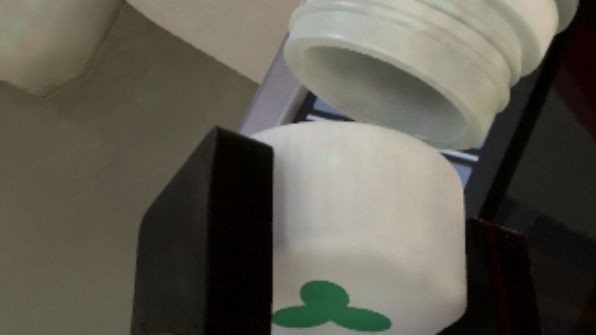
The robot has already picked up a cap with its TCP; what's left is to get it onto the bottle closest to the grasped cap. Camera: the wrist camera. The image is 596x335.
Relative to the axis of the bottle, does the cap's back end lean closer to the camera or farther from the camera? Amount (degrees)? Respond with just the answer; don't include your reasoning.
18° closer
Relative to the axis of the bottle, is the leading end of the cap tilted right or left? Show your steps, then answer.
Leading end at [334, 187]
10 mm back along its center line: [332, 262]
If it were straight, that would be at [299, 261]
The difference has a component of 29.9 px right
At about 8.65 px/mm, that's 29.9 / 8.65 = 3.5 mm
Its back end leans asin(3.5 / 10) = 20° that way, so its leading end points left
Answer: Left
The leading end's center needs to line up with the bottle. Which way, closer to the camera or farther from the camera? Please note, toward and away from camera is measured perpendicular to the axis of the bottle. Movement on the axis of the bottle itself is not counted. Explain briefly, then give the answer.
Leading end at [334, 187], bottle at [380, 96]
Gap along the axis ≈ 9.7 mm
Pushed straight on, it lands at [367, 118]
Its miss has a component of 25.7 px farther from the camera
Scale that way ≈ 2.74 px/mm
Offset = 25.7 / 2.74 = 9.4 mm
Answer: Closer
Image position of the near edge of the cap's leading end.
[351, 117]
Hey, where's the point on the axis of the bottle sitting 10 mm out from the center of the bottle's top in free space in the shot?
[344, 171]
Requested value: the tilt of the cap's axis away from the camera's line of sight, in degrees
59
